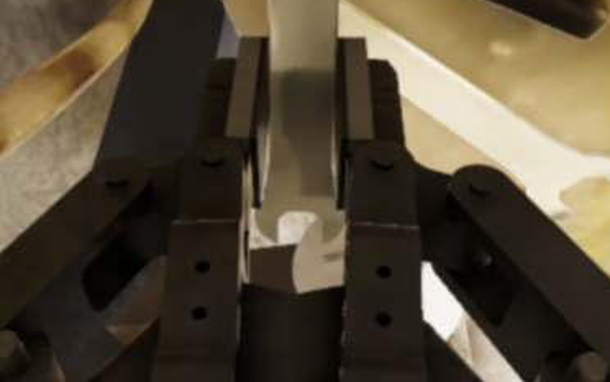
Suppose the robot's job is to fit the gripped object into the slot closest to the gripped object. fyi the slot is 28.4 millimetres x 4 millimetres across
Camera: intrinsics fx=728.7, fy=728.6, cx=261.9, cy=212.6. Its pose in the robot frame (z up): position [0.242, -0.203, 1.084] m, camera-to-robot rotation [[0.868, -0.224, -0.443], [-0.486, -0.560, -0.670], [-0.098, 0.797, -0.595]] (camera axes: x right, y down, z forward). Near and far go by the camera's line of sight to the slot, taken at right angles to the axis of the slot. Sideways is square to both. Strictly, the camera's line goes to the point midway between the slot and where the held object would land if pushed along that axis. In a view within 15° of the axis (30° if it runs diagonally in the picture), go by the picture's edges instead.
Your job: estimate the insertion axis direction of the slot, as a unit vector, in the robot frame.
[0.00, -1.00, 0.00]
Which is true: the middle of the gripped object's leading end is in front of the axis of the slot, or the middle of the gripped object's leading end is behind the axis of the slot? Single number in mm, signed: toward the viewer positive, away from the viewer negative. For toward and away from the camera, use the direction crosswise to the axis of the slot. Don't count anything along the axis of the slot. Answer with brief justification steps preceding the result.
Leading end at x=300, y=241, slot at x=358, y=250
Gap along the axis ≈ 36.3 mm
Pushed straight in, it lands at x=347, y=297
Its miss has a component of 30.6 px toward the viewer
Scale that way ≈ 2.22 px/mm
Offset = 30.6 / 2.22 = 13.8 mm
Answer: 13.8
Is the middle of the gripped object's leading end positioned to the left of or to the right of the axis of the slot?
left
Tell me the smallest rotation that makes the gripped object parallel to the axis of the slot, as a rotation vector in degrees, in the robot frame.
[5, 0, 27]
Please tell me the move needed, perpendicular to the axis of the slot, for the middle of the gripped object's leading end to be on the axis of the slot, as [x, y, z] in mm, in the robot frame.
[3.5, 0.0, -18.7]
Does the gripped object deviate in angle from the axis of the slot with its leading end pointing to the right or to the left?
left
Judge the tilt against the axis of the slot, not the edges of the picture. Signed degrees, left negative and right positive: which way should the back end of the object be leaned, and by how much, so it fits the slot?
-25°
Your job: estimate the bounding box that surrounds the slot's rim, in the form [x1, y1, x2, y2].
[322, 236, 396, 264]
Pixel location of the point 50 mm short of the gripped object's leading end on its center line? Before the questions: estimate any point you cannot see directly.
x=301, y=118
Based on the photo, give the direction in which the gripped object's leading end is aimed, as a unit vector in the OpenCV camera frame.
[0.03, 0.66, 0.75]
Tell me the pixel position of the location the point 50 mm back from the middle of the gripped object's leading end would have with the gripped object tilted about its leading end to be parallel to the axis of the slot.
x=214, y=140
